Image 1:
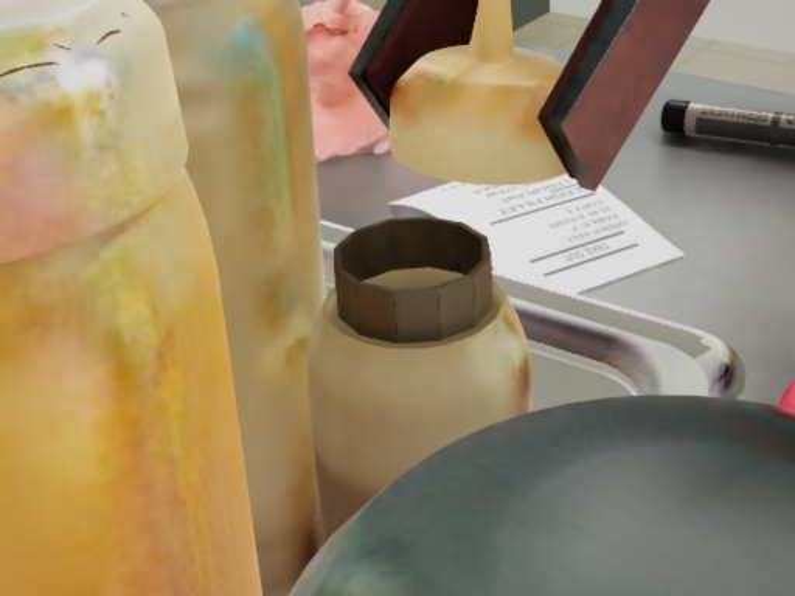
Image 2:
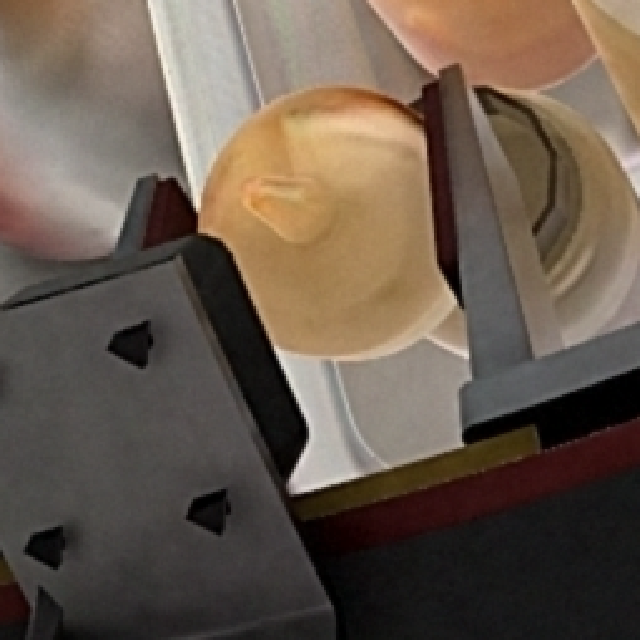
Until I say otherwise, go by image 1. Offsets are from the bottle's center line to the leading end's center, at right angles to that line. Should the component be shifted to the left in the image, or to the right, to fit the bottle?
It should be shifted to the left.
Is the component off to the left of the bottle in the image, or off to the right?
It's off to the right.
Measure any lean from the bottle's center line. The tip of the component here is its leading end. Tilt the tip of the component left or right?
Right
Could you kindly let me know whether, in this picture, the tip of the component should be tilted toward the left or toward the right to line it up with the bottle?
The tip should be tilted toward the right.
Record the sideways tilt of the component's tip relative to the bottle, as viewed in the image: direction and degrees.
Left, 5°
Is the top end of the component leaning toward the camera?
No
